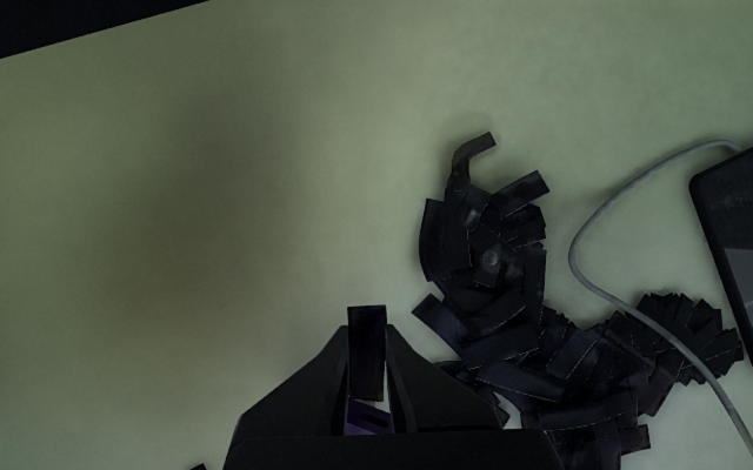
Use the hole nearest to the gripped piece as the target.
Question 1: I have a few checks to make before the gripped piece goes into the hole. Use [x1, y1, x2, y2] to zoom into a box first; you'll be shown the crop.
[250, 250, 470, 470]
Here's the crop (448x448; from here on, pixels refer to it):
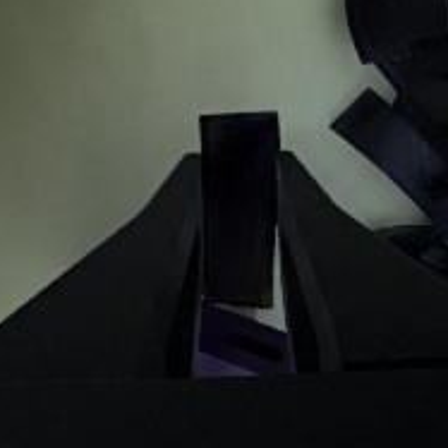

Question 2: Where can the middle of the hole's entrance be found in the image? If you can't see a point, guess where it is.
(242, 341)

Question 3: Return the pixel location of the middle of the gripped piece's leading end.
(237, 306)

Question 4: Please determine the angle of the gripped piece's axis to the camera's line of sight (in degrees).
47.0

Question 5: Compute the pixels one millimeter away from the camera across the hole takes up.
3.7

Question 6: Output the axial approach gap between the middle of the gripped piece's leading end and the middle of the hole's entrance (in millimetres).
2.9

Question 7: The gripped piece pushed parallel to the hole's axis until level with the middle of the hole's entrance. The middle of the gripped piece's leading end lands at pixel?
(234, 316)

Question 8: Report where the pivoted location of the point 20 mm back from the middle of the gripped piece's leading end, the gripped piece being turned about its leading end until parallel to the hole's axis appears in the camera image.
(265, 236)

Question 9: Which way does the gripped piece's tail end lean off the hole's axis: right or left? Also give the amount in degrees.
14.7° left

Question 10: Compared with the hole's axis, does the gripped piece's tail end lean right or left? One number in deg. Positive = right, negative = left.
-14.7

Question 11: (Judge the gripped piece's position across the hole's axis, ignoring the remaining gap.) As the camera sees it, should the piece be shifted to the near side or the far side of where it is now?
the near side

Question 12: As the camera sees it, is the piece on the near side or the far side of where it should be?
the far side
